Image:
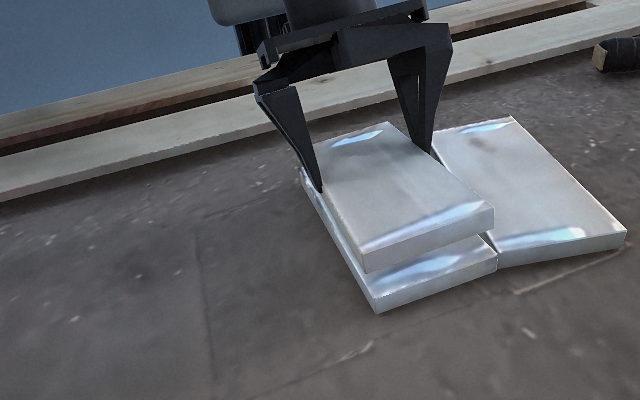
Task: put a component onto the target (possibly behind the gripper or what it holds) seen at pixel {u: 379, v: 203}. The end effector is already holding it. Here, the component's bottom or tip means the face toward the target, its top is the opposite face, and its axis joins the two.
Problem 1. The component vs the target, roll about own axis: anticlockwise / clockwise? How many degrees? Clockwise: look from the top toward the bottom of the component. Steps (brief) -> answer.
Across its bottom, its midline runs from (326, 207) to (432, 173)
Matched to the target, that would run from (327, 209) to (430, 172)
So it's rolled about 3° clockwise
Answer: 3° clockwise

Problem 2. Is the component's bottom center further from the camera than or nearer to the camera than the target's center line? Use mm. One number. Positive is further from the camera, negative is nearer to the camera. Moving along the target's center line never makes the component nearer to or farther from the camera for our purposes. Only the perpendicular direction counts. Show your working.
Bottom at (380, 190), target at (379, 203)
Gap along the axis ≈ 12.2 mm
Pushed straight on, it lands at (381, 204)
Its miss has a component of 1.0 px nearer to the camera
Scale that way ≈ 0.89 px/mm
Offset = 1.0 / 0.89 = 1.1 mm
Answer: -1.1

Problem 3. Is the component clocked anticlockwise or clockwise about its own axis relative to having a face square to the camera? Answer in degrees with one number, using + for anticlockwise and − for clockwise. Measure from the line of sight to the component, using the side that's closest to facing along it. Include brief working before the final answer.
Across its bottom, its midline runs from (326, 207) to (432, 173)
Square to the camera, that would run from (324, 199) to (437, 181)
So it's rolled about 17° anticlockwise
Answer: +17

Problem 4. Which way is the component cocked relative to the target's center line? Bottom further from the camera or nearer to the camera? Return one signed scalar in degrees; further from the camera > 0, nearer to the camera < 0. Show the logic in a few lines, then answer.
If it were straight, the component would be seen about 53° from end-on
It's seen about 59° from end-on
Its top leans 59 - 53 = 6° further from the camera, so its bottom points nearer to the camera
Answer: -6

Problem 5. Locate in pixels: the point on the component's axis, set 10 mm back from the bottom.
(378, 177)

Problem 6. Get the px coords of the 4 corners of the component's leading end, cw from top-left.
(301, 163), (389, 136), (497, 230), (365, 275)

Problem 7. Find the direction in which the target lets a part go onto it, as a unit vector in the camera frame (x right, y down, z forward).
[0.16, 0.79, 0.60]

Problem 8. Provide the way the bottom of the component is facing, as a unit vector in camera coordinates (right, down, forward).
[0.20, 0.84, 0.50]

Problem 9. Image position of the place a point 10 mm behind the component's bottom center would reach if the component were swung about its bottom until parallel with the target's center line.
(379, 178)
